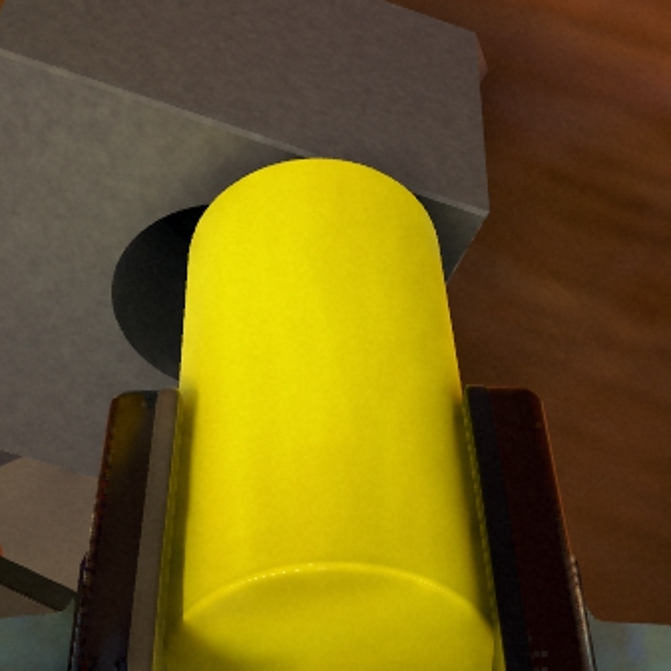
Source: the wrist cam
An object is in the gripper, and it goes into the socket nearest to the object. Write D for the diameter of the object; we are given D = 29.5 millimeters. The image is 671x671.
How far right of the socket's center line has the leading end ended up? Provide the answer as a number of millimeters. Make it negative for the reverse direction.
+9

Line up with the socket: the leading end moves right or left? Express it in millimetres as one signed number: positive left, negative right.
+9

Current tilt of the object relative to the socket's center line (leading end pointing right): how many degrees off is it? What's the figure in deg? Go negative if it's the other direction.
-4

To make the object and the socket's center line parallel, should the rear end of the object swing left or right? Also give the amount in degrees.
left, 4°

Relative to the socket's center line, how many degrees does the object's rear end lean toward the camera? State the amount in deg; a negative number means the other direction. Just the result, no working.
+1

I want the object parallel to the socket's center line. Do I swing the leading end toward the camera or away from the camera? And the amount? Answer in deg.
toward, 1°

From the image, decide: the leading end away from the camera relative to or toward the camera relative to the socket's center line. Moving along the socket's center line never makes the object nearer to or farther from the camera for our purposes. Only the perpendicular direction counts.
toward

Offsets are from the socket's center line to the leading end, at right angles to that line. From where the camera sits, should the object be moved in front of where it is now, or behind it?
behind
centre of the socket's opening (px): (236, 305)
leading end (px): (313, 261)
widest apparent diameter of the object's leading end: 250 px
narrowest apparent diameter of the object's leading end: 197 px
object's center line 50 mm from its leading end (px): (329, 601)
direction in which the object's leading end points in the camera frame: [0.03, -0.64, 0.77]
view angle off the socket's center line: 41°
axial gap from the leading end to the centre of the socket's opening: 4 mm
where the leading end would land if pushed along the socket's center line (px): (314, 242)
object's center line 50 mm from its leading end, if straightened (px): (285, 606)
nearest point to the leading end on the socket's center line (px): (233, 324)
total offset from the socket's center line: 14 mm
